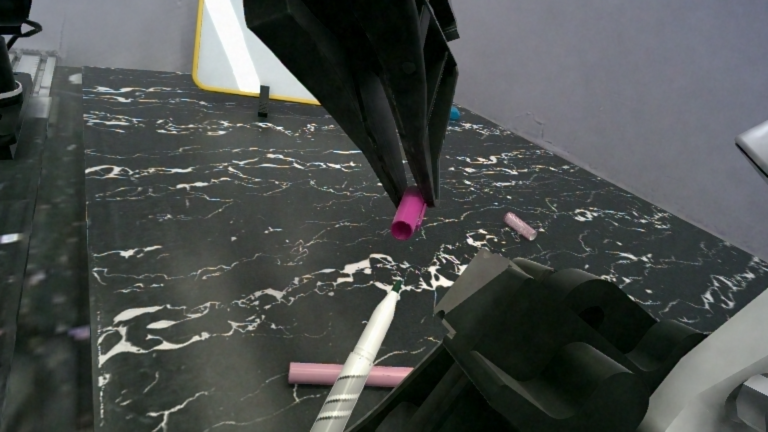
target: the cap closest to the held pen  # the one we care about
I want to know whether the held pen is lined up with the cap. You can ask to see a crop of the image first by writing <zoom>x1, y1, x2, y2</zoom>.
<zoom>270, 150, 450, 330</zoom>
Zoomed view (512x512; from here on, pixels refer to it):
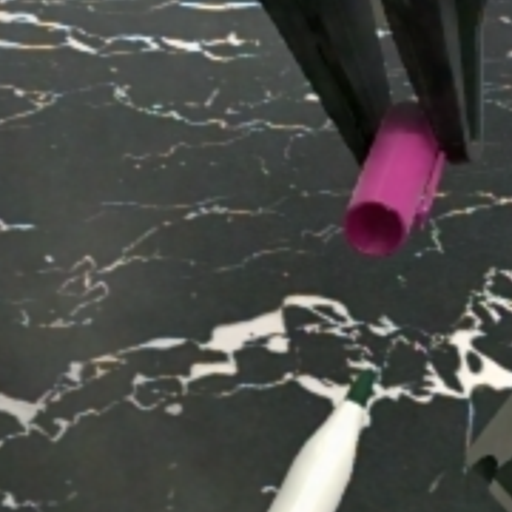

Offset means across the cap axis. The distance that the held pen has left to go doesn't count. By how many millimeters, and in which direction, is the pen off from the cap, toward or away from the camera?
8.1 mm away from the camera

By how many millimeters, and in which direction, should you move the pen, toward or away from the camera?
8.1 mm toward the camera

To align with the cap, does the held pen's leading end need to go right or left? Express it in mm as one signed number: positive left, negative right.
+6.6

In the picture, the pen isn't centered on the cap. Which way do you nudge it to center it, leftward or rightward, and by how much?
Leftward, 6.6 mm

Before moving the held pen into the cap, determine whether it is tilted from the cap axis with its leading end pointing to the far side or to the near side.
near side

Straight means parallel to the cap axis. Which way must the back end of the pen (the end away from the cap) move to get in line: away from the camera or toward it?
Toward it

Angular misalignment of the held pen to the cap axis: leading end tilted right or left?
right

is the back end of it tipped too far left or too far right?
left
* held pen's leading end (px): [371, 368]
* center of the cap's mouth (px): [374, 229]
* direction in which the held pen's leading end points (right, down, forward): [0.43, -0.75, 0.50]
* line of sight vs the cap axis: 31 deg
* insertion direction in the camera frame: [0.22, -0.46, 0.86]
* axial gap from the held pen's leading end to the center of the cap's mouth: 24.5 mm
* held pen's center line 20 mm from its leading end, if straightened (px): [344, 457]
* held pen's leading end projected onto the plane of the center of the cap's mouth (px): [398, 281]
